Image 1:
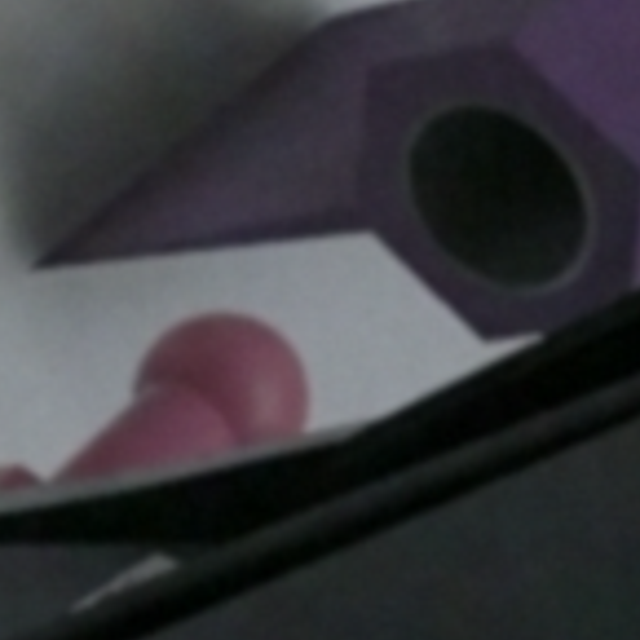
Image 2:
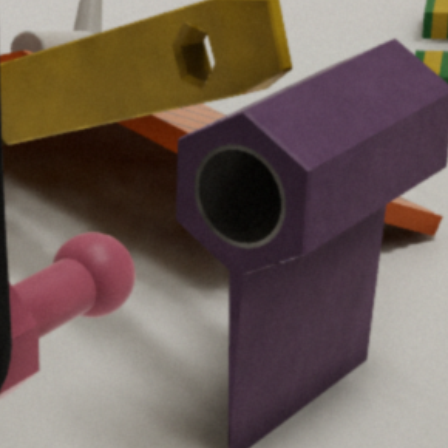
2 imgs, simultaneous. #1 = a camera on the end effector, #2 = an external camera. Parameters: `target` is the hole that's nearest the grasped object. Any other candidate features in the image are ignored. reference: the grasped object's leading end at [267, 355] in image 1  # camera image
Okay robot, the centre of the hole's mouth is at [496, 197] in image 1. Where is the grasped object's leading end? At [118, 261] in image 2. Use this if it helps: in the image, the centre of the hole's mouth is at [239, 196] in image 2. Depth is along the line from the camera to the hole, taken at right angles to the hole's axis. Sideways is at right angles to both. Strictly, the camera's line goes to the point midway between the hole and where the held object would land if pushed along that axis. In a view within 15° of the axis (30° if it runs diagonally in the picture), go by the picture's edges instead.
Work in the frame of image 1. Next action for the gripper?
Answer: Move the grasped object 2 mm toward the bottom of the picture. Then guide it straight in.
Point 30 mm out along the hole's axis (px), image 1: [200, 484]
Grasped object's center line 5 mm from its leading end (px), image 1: [214, 405]
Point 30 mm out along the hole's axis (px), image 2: [77, 284]
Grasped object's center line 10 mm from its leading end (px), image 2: [60, 293]
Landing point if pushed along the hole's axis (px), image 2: [224, 203]
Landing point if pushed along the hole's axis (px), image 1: [464, 168]
